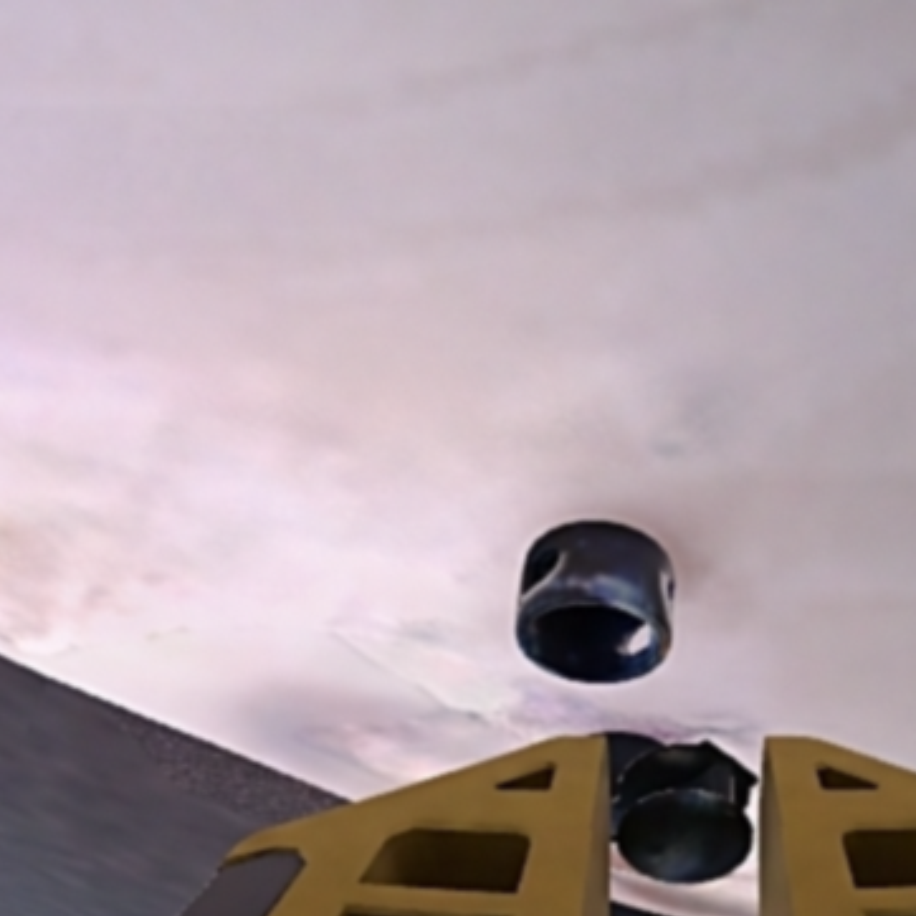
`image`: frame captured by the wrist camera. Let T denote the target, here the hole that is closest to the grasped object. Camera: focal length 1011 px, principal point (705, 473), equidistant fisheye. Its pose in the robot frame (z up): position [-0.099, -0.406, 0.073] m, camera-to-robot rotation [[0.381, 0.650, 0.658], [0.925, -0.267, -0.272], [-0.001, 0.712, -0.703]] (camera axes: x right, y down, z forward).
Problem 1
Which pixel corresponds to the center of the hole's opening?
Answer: (592, 643)

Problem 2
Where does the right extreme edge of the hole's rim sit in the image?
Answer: (657, 647)

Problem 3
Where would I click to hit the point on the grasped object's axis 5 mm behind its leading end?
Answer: (684, 825)

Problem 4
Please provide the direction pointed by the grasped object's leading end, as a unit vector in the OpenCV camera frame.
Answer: [-0.01, -0.49, 0.87]

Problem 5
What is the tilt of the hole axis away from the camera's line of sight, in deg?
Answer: 55°

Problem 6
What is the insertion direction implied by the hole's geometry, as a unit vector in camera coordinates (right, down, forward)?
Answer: [0.00, -0.71, 0.70]

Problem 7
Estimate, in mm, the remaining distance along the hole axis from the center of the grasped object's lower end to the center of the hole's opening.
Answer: 12.9 mm

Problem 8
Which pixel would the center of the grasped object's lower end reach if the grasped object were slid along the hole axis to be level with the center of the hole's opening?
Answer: (686, 680)

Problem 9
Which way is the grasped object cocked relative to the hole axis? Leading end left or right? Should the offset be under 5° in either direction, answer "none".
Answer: none

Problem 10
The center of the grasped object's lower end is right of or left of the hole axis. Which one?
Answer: Right

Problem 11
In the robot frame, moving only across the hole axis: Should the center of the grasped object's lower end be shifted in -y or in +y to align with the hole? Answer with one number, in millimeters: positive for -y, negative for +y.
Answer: 6.2

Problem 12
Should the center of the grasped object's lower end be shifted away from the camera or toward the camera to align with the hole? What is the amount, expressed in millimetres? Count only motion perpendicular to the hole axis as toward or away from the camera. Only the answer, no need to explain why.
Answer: Toward, 6.0 mm

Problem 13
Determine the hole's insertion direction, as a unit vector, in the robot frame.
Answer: [0.00, 0.00, -1.00]

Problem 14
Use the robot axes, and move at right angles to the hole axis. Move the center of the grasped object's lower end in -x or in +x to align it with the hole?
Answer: -x

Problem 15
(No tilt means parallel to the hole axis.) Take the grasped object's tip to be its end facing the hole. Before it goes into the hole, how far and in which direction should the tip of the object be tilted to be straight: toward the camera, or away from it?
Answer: 16° toward the camera

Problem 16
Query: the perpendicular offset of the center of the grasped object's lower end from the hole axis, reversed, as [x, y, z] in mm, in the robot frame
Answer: [-9.9, -6.2, 0.0]

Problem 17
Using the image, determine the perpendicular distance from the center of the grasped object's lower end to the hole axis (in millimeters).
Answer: 11.7 mm
